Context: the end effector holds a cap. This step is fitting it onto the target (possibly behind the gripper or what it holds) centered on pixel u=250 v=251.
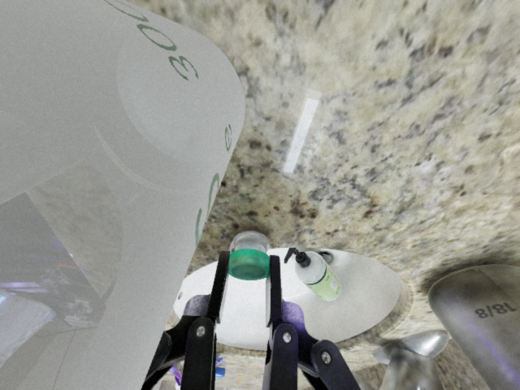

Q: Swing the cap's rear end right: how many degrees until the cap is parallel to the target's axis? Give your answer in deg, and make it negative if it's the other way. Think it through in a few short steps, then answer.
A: Leading end at (249, 259)
10 mm back along its center line: (248, 273)
If it were straight, that would be at (248, 272)
The difference has a component of 0.2 px right
At about 1.47 px/mm, that's 0.2 / 1.47 = 0.1 mm
Its rear end leans asin(0.1 / 10) = 1° that way, so its leading end points left
Answer: -1
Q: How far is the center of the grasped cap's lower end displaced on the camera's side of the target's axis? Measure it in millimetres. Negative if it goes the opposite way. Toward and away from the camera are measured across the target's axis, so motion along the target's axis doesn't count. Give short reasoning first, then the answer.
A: Leading end at (249, 259), target at (250, 251)
Gap along the axis ≈ 12.4 mm
Pushed straight on, it lands at (250, 245)
Its miss has a component of 5.7 px toward the camera
Scale that way ≈ 0.78 px/mm
Offset = 5.7 / 0.78 = 7.3 mm
Answer: 7.3
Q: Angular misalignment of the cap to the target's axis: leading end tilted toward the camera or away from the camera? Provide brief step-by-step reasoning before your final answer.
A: If it were straight, the cap would be seen about 57° from end-on
It's seen about 63° from end-on
Its rear end leans 63 - 57 = 6° away from the camera, so its leading end points toward the camera
Answer: Toward
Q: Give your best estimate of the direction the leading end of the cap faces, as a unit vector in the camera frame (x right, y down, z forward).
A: [0.03, -0.68, 0.73]
